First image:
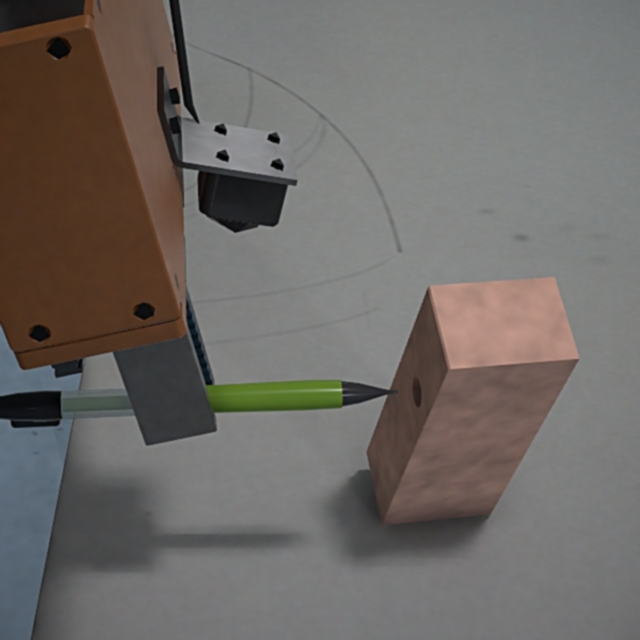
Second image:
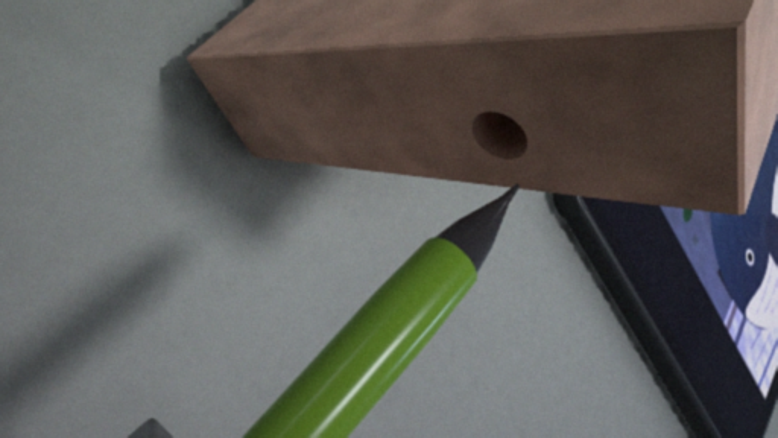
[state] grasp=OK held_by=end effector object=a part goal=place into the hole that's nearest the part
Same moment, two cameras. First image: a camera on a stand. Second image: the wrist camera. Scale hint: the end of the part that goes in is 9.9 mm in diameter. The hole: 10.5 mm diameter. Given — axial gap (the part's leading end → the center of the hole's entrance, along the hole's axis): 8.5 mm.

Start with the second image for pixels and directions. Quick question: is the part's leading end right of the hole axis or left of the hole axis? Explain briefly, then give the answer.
Leading end at [517, 185], hole at [499, 136]
Gap along the axis ≈ 8.5 mm
Pushed straight in, it lands at [538, 151]
Its miss has a component of 41.5 px right
Scale that way ≈ 5.88 px/mm
Offset = 41.5 / 5.88 = 7.1 mm
Answer: Right
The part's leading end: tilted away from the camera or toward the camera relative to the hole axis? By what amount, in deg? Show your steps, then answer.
If it were straight, the part would be seen about 52° from end-on
It's seen about 50° from end-on
Its rear end leans 52 - 50 = 2° toward the camera, so its leading end points away from the camera
Answer: 2° away
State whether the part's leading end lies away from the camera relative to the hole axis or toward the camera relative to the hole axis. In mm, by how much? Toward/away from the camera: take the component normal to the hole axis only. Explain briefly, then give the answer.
The second image: leading end at [517, 185], hole at [499, 136]
The first image: leading end at [398, 391], hole at [417, 392]
Let g be the gap along the axis, d the offset away from the second image's camera, and s the offset to the right in the second image
s ≈ 7.1 mm
In the second image it looks 4.9 mm out along the axis: 0.75 g + 0.66 d - 0.03 s = 4.9
In the first image it looks -0.7 mm across the axis (down is positive): 0.98 d + 0.17 s = -0.7
Solving: g = 8.5 mm, d = -1.9 mm
Answer: 1.9 mm toward
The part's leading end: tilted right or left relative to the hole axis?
Right
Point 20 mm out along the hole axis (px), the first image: [359, 396]
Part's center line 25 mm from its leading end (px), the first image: [322, 394]
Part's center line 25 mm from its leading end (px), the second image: [425, 289]
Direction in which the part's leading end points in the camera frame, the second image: [0.63, -0.62, 0.48]
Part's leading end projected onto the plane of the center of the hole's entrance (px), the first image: [422, 389]
